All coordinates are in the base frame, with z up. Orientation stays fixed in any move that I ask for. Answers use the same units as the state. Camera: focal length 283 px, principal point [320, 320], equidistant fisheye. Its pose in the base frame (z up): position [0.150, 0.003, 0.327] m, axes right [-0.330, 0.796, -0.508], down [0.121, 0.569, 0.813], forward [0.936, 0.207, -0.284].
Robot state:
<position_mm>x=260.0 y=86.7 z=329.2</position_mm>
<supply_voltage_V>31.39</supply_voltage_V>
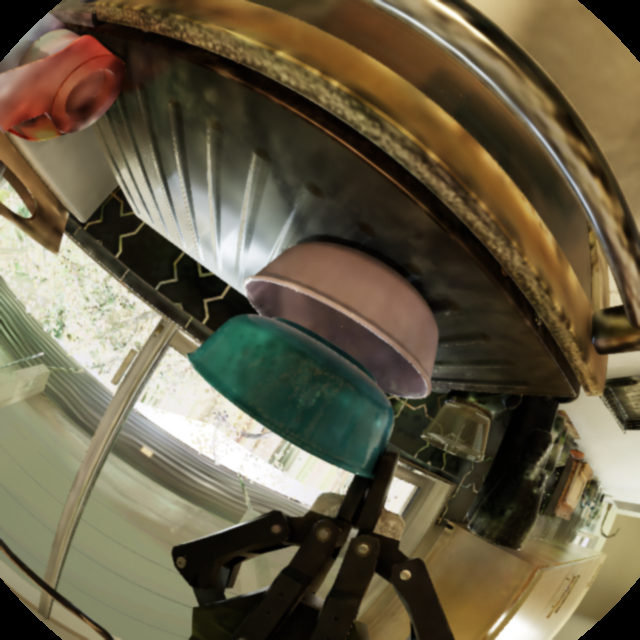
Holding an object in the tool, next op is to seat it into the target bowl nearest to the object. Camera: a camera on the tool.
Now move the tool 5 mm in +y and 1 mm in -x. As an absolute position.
x=259.0 y=91.7 z=329.2
